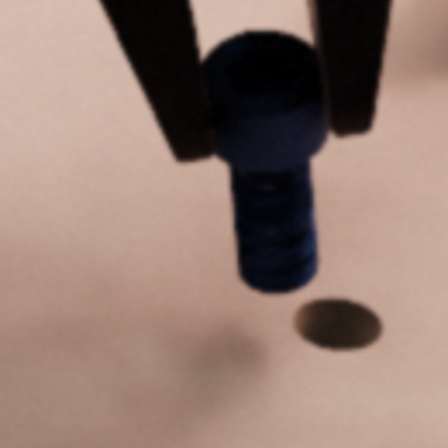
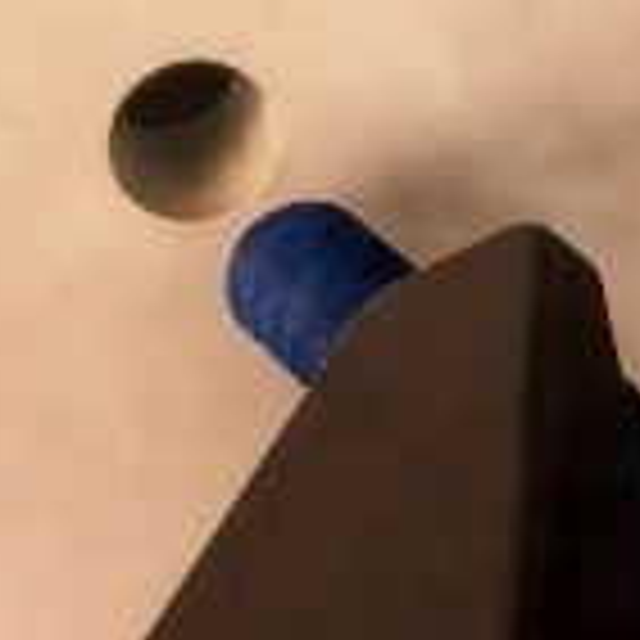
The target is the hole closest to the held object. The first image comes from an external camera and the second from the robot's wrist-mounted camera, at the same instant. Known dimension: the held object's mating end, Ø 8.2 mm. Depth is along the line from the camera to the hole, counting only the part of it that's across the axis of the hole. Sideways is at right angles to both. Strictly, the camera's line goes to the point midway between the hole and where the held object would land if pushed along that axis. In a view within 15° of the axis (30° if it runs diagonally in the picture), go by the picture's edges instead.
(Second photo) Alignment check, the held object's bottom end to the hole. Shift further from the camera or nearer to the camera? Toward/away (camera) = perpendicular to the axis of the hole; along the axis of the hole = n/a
nearer
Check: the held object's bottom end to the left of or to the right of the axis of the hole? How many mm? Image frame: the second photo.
2.2 mm right
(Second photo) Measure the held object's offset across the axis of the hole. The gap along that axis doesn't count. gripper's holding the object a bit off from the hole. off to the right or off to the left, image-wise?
to the right
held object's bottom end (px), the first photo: [278, 269]
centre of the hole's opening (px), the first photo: [337, 323]
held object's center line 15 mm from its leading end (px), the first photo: [271, 164]
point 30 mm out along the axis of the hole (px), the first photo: [368, 79]
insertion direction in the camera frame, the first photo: [-0.13, 0.83, 0.55]
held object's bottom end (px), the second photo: [294, 269]
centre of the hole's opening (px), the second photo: [195, 142]
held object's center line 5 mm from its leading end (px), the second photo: [334, 305]
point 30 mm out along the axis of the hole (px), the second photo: [290, 379]
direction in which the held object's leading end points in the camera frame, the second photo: [-0.41, -0.28, 0.87]
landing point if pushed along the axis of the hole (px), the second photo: [275, 224]
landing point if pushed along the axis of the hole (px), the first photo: [272, 319]
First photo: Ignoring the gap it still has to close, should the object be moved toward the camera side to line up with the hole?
No
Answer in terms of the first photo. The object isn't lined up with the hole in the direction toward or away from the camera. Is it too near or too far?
Too near
